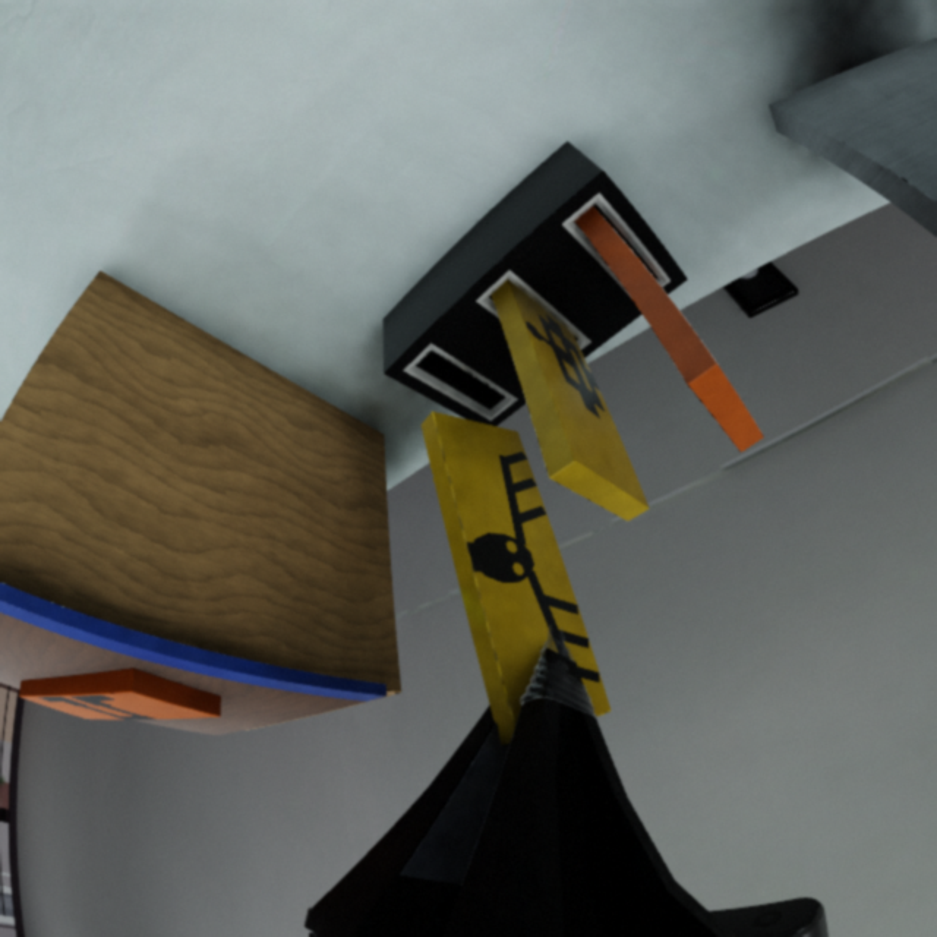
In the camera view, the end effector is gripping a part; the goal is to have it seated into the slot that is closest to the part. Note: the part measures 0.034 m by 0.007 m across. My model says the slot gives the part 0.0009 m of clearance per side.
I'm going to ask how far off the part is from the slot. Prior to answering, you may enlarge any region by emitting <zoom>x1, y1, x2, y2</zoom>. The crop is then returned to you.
<zoom>280, 310, 680, 710</zoom>
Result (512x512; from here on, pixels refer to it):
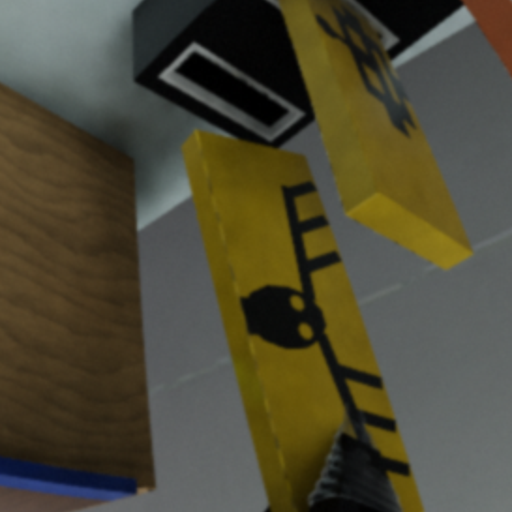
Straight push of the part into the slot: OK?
Not yet. Tilt the part's rear end 5 deg to the left and 7 deg toward the viewer, pivoting on its leading end. Turn it 10 deg clockwise, as seen from its rear end. Then guide it straight in.
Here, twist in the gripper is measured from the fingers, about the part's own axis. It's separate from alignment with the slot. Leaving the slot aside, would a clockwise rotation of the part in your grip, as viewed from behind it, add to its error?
No
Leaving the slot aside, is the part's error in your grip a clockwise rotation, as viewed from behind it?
No
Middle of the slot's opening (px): (235, 95)
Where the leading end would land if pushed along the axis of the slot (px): (235, 96)
